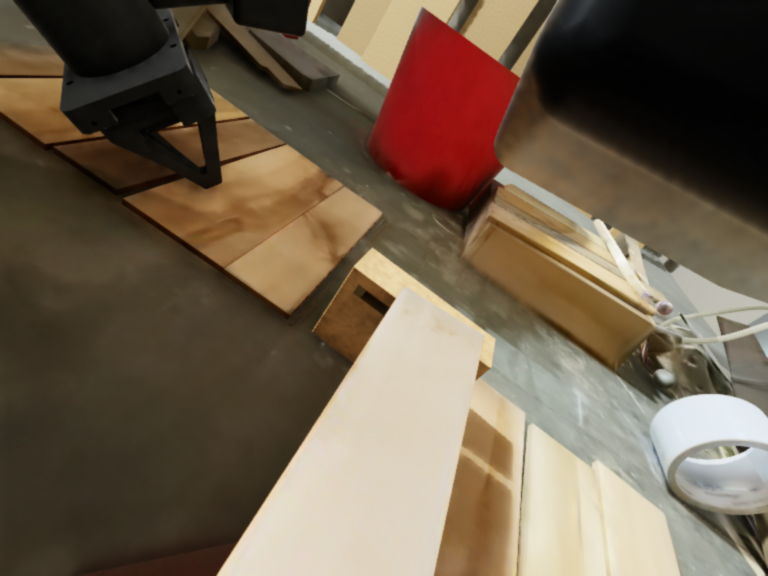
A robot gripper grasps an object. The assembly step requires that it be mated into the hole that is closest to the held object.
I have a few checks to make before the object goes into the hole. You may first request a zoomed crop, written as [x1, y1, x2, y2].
[250, 166, 660, 576]
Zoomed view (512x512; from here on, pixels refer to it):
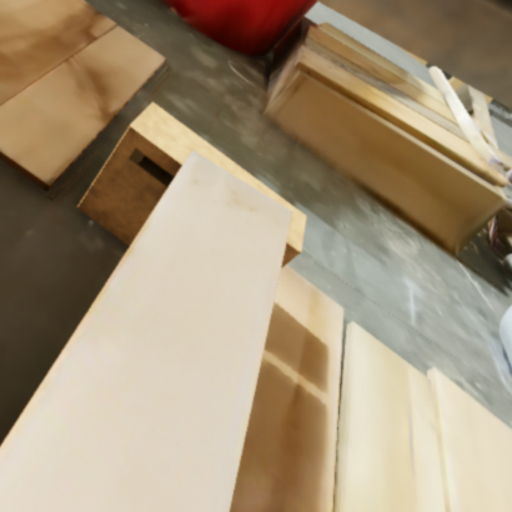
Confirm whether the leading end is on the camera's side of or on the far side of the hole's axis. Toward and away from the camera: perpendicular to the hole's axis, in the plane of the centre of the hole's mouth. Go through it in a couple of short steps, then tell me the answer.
Leading end at [239, 183], hole at [186, 193]
Gap along the axis ≈ 1.7 mm
Pushed straight in, it lands at [240, 181]
Its miss has a component of 34.4 px towards the camera
Scale that way ≈ 1.75 px/mm
Offset = 34.4 / 1.75 = 19.7 mm
Final answer: Camera's side
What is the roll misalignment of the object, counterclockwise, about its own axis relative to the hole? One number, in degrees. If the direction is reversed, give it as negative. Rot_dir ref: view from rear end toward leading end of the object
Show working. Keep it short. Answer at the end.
Across its leading end, its midline runs from [190, 153] to [290, 214]
Matched to the hole, that would run from [193, 148] to [286, 218]
So it's rolled about 7° counterclockwise
Final answer: +7
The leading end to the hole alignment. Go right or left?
Left
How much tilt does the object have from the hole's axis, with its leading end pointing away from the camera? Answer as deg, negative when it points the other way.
+1
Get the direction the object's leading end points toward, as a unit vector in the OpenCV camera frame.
[0.33, -0.43, 0.84]
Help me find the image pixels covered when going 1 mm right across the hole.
2.1
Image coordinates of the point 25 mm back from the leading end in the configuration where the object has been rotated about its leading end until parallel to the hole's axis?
[227, 214]
